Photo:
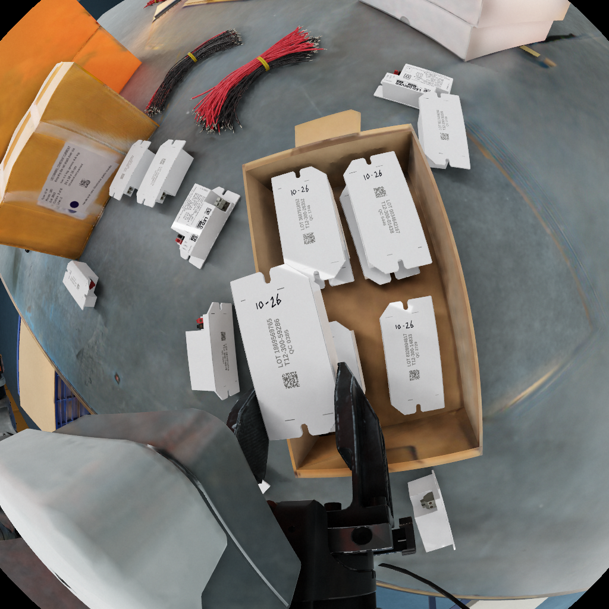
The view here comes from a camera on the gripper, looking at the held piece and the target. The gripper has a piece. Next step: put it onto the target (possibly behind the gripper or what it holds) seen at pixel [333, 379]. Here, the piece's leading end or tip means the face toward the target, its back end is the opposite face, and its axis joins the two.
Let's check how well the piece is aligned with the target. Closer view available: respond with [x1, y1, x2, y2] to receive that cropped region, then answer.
[130, 130, 500, 500]
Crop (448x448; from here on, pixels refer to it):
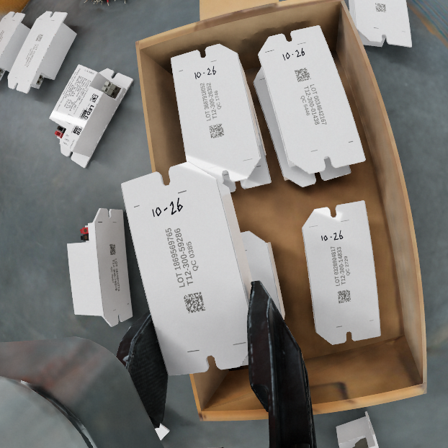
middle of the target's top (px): [245, 301]
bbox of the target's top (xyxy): [202, 231, 287, 367]
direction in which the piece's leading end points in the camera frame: [0.24, 0.05, 0.97]
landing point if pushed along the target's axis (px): [226, 255]
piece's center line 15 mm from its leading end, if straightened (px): [194, 268]
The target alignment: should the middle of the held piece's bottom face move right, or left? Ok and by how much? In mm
12 mm right
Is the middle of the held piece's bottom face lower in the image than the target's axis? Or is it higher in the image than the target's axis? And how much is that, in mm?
28 mm higher
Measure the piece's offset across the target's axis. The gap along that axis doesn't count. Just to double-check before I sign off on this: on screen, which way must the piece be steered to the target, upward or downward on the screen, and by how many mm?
Downward, 28 mm
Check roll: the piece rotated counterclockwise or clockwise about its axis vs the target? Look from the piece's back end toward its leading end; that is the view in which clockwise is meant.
counterclockwise
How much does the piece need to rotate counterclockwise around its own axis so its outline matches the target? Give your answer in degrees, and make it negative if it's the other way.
-1.9
